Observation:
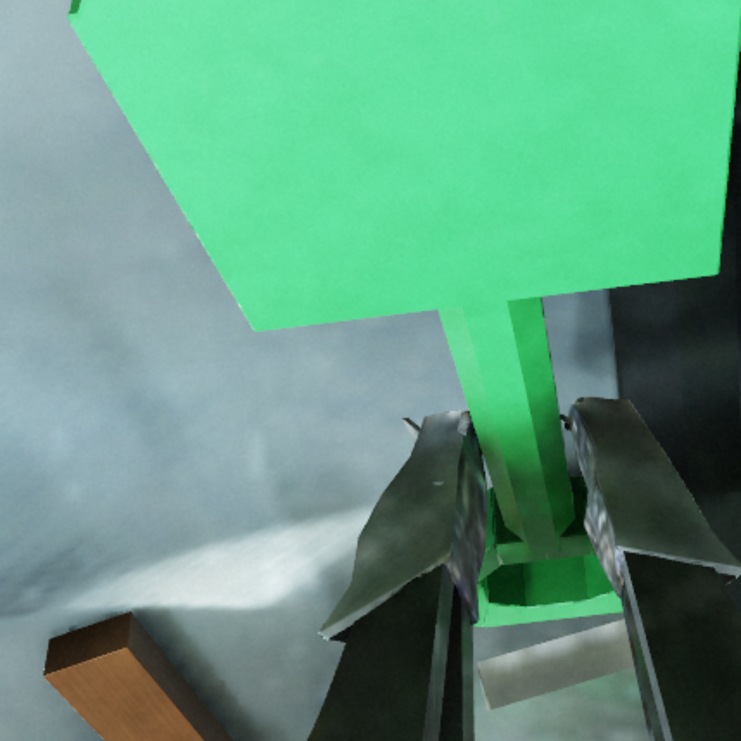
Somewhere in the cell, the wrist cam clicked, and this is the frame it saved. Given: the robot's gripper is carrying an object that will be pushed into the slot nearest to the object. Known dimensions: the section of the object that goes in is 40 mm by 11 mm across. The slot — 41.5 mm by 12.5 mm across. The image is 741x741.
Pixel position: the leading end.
(558, 593)
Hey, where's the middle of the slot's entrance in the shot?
(573, 659)
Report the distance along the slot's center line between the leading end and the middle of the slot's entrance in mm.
20.9 mm
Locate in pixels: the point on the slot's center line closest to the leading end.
(561, 600)
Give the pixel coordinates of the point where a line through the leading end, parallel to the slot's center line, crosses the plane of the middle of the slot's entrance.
(570, 652)
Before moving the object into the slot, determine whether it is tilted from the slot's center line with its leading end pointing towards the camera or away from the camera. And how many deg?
away, 19 degrees
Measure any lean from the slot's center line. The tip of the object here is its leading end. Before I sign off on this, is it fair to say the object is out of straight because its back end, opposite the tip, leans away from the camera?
No
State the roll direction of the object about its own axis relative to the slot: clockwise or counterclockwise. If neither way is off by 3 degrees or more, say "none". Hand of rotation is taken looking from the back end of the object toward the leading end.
clockwise
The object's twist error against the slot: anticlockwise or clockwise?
The twist error is clockwise.
